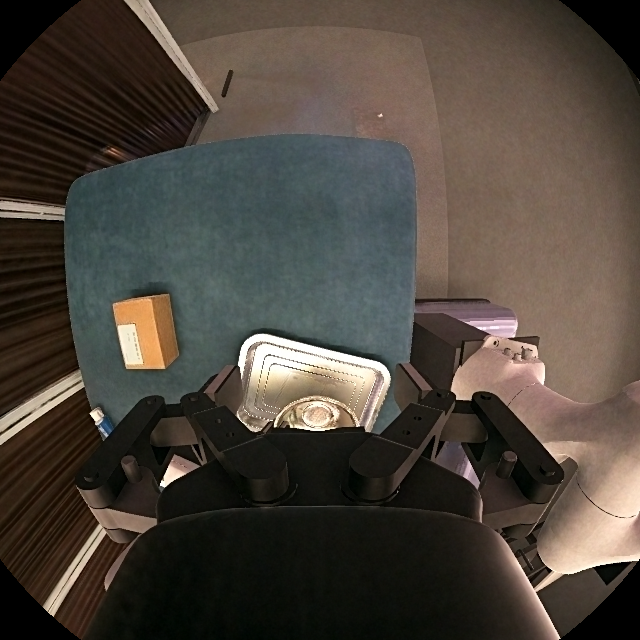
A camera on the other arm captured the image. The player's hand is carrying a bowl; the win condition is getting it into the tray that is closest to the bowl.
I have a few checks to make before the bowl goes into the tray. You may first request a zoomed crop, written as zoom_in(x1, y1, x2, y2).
zoom_in(200, 280, 490, 570)
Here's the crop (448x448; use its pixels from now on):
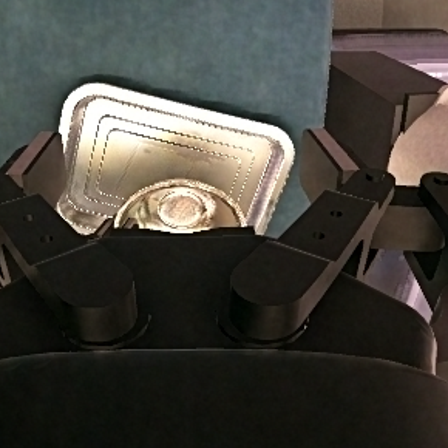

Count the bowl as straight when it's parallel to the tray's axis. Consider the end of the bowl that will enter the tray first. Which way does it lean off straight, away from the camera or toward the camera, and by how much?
Toward the camera, 5.2°

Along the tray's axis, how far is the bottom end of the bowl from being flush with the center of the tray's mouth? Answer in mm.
Unclear from this far: about 0 to 26 mm. A closer look would help.

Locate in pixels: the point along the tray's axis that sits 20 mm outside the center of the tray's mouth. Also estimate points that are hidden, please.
(167, 194)

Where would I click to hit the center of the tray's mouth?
(167, 184)

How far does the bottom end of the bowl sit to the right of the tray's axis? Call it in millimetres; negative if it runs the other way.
14.3

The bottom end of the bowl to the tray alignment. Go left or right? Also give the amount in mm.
left, 14.3 mm

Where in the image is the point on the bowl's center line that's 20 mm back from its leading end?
(180, 221)

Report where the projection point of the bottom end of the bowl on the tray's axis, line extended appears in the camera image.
(167, 191)

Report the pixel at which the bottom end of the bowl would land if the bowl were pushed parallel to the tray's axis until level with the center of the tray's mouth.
(181, 202)

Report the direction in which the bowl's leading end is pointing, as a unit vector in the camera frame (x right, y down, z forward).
[0.01, -0.30, 0.95]

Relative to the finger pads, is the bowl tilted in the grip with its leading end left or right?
left

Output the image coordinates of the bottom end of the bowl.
(181, 209)

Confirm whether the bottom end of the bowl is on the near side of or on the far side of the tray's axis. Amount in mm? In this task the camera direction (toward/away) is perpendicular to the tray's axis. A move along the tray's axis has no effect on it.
far side, 22.8 mm

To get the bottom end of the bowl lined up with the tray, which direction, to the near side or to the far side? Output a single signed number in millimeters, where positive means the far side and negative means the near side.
-22.8
